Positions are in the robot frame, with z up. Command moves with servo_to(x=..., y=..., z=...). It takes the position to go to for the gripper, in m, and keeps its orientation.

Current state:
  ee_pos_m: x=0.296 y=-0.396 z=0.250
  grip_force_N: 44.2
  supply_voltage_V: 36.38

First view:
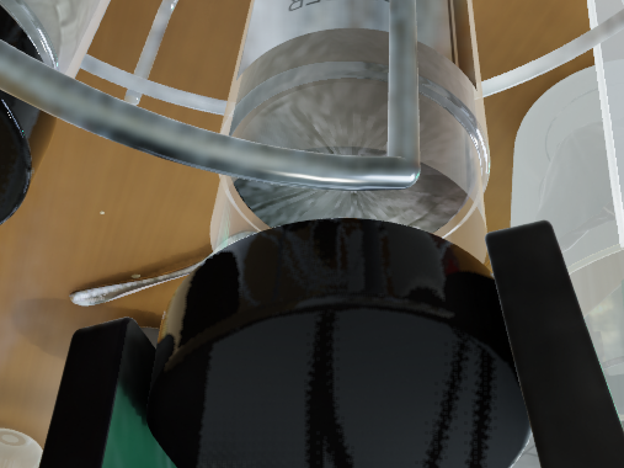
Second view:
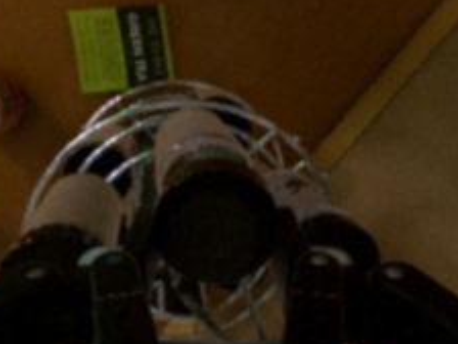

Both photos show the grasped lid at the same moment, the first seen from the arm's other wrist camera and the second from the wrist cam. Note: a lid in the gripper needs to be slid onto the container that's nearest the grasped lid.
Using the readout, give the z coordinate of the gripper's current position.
0.250

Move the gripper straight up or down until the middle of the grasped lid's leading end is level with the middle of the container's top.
servo_to(x=0.296, y=-0.396, z=0.217)
